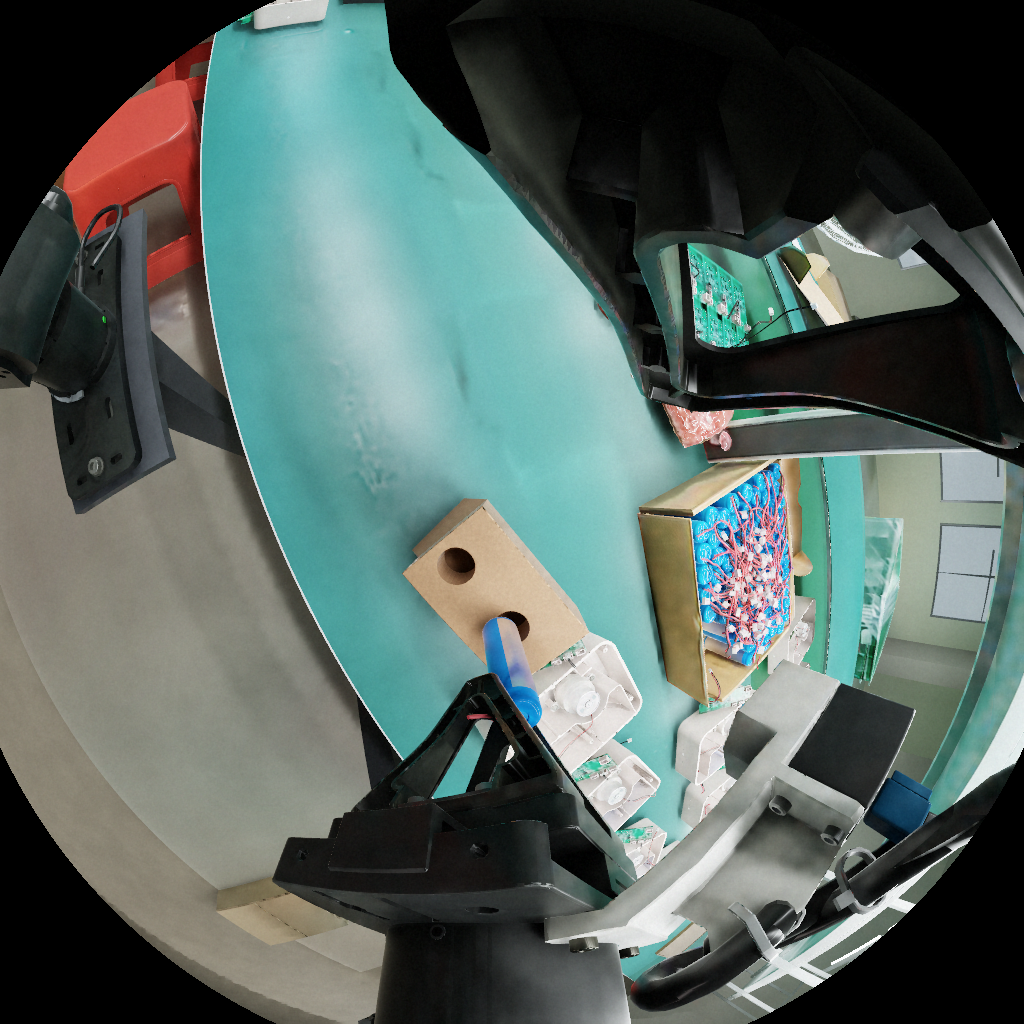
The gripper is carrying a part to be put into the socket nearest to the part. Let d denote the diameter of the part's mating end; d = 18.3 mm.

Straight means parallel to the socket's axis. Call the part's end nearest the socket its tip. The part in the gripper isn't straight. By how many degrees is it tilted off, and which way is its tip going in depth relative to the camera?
7°, tip toward the camera
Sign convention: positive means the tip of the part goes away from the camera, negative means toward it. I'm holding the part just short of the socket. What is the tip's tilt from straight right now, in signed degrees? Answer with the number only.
-7
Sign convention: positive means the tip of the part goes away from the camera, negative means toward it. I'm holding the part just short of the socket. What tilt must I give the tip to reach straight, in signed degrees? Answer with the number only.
7
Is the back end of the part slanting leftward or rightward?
It slants rightward.
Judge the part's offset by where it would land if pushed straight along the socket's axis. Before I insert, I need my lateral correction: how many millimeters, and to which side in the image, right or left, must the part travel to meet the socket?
6 mm, right
